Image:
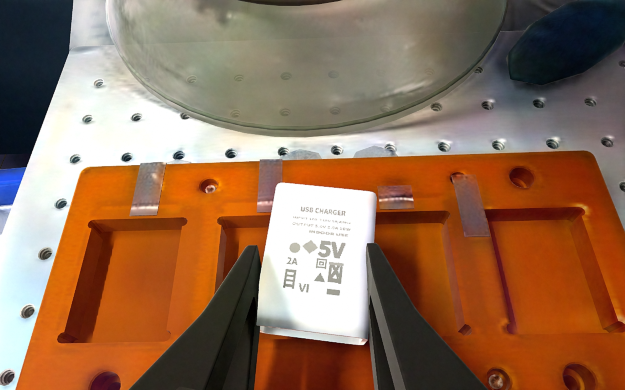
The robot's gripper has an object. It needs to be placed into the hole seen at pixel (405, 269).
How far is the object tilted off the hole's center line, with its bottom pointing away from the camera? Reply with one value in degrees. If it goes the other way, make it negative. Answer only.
8

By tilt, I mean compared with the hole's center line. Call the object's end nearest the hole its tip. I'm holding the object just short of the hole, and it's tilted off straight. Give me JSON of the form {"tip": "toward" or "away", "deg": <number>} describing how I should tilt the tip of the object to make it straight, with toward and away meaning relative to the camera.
{"tip": "toward", "deg": 8}

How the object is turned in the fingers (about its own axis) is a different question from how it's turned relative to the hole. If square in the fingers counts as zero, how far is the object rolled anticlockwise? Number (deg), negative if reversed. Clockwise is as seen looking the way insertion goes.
-7

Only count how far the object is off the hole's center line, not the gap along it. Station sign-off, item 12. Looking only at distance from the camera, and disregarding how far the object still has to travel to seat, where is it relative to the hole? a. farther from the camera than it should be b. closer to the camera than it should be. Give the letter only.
b

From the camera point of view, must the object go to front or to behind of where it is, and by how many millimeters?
To behind, 7.8 mm

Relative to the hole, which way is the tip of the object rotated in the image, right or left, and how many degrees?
Left, 2 degrees

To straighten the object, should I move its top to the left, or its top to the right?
Top to the left

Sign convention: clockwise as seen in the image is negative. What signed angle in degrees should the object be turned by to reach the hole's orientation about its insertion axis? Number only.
8

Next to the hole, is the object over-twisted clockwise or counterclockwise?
clockwise

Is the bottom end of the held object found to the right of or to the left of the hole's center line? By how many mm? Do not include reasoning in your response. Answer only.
left, 29.5 mm

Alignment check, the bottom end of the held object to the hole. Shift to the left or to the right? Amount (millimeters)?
right, 29.5 mm
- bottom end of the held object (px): x=319, y=271
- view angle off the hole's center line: 23°
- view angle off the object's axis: 13°
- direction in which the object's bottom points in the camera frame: [0.03, 0.38, 0.93]
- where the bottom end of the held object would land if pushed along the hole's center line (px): x=319, y=275
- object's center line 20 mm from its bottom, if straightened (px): x=317, y=247
